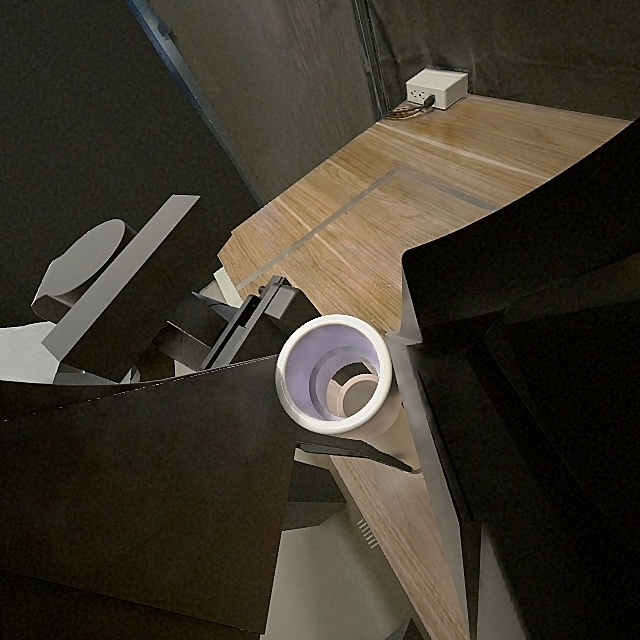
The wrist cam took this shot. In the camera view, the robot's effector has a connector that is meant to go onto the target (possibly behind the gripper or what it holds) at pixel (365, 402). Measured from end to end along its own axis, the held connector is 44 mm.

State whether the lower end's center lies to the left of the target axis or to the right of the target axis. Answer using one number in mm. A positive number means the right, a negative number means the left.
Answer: 0
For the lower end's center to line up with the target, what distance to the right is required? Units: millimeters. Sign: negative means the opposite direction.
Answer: 0
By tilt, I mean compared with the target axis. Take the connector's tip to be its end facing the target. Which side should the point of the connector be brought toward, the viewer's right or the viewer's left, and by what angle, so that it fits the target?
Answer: The viewer's right, 3.9°
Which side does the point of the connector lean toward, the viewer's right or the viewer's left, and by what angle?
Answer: The viewer's left, 3.9°
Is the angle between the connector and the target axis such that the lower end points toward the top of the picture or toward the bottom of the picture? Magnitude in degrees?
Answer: Up, 7.8°
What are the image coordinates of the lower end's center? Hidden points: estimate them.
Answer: (359, 395)
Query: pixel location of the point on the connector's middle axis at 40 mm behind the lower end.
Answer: (333, 372)
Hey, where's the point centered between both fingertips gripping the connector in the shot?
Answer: (340, 353)
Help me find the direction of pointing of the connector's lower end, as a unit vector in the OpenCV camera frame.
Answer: [0.30, 0.39, 0.87]
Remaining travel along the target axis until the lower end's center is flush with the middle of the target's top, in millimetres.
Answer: 11 mm
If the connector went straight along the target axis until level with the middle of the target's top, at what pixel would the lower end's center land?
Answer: (365, 403)
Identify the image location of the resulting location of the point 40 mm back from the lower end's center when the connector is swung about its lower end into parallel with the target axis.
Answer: (323, 355)
